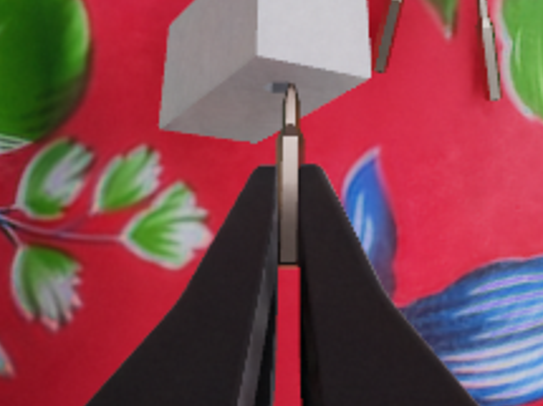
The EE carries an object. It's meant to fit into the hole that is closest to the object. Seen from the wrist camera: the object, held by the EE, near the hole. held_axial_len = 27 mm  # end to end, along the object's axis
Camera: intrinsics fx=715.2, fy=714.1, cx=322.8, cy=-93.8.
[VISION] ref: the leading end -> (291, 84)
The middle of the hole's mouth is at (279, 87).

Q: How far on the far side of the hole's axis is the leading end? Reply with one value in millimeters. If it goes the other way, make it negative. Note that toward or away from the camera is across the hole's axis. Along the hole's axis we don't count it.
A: -4.0
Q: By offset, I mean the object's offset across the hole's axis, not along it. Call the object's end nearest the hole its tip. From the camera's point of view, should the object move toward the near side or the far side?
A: Toward the far side.
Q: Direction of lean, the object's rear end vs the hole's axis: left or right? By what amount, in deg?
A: 1 degree left
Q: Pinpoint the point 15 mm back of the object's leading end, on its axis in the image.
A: (290, 179)
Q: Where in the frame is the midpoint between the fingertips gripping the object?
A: (288, 197)
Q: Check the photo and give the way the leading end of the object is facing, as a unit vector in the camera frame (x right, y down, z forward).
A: [-0.01, -0.84, 0.55]
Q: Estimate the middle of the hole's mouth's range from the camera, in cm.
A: 12.5 cm
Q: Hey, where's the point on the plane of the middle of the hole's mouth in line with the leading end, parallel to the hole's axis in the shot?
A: (291, 78)
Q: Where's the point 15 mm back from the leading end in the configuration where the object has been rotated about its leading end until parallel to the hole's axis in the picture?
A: (291, 179)
